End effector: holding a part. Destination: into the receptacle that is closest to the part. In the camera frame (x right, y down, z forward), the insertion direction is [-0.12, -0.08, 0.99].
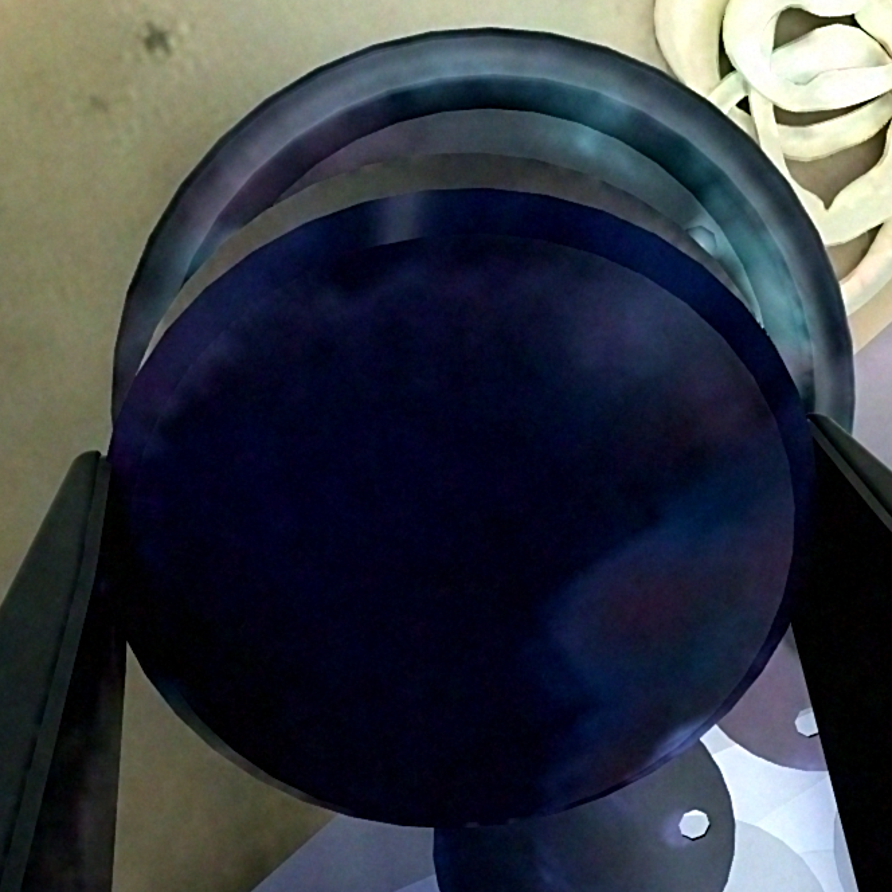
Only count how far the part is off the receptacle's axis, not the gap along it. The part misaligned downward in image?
Yes

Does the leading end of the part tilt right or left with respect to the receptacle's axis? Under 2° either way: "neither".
neither

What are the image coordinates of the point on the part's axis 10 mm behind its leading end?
[468, 528]

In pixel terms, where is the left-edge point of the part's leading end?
[123, 482]

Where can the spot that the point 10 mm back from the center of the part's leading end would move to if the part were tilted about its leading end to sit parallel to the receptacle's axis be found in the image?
[468, 496]

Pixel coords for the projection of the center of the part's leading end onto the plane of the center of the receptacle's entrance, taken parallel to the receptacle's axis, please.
[459, 453]

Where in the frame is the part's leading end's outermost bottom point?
[462, 752]

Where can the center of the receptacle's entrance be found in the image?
[495, 405]

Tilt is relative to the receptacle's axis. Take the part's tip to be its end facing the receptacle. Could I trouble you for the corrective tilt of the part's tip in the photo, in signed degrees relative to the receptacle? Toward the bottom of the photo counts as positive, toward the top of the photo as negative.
+16°

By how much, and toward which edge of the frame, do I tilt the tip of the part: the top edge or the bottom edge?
16° toward the bottom edge
